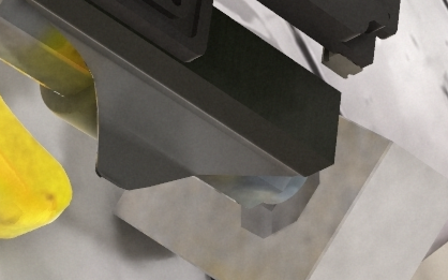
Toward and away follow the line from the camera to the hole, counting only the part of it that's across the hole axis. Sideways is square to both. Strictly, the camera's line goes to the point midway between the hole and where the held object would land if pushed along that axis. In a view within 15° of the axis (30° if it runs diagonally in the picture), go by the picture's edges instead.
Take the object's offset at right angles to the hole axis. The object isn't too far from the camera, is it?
No, it isn't.
